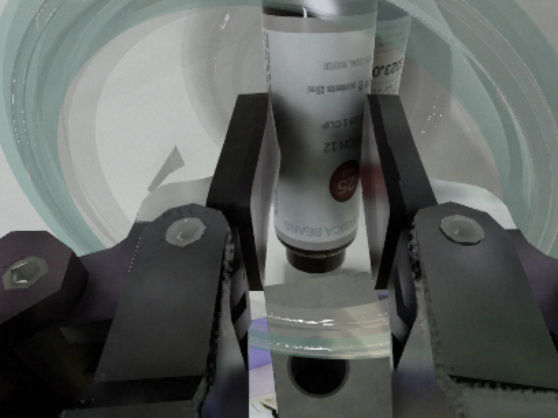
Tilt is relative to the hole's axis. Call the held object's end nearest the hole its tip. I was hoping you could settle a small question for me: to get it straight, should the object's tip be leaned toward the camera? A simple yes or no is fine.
No
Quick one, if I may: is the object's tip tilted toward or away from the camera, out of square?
Toward
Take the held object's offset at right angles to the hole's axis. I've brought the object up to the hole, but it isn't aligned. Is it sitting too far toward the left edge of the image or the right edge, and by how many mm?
The left edge, 2.2 mm
